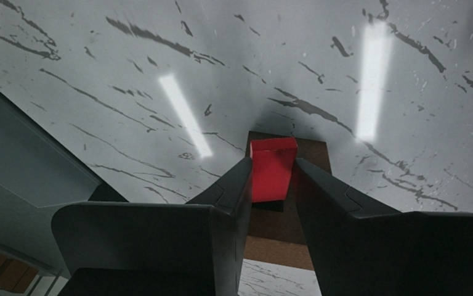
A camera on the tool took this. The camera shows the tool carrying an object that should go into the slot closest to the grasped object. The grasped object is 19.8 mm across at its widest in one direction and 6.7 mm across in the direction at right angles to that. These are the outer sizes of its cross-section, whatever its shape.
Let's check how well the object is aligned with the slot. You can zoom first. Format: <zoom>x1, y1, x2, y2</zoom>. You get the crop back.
<zoom>200, 140, 320, 260</zoom>
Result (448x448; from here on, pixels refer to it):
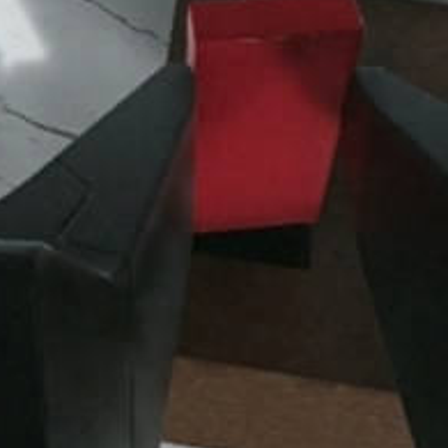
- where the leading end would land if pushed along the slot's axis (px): (242, 233)
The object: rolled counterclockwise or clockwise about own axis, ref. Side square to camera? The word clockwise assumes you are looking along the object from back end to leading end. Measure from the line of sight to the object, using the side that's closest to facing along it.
counterclockwise
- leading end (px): (249, 209)
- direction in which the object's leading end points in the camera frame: [0.03, 0.67, 0.74]
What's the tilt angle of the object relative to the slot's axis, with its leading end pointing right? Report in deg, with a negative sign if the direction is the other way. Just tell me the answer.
4
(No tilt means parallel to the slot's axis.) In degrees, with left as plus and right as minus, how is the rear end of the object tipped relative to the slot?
+4°
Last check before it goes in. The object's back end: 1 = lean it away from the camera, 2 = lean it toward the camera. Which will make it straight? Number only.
1
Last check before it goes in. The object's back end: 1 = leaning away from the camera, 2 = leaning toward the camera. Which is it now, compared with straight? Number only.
2
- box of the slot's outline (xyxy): [171, 203, 310, 271]
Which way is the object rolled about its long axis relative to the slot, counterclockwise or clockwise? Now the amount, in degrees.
counterclockwise, 13°
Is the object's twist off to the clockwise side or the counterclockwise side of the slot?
counterclockwise
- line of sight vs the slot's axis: 33°
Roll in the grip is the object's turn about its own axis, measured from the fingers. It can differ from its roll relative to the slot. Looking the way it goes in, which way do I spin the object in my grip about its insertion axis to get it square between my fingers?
Clockwise
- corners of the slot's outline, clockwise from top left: (177, 203), (310, 224), (310, 271), (171, 248)
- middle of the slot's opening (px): (242, 236)
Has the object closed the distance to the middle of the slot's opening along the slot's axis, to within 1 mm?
no
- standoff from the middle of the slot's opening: 0.65 cm
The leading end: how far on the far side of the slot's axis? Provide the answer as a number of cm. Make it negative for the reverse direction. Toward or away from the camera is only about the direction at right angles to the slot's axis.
0.06
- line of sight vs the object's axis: 31°
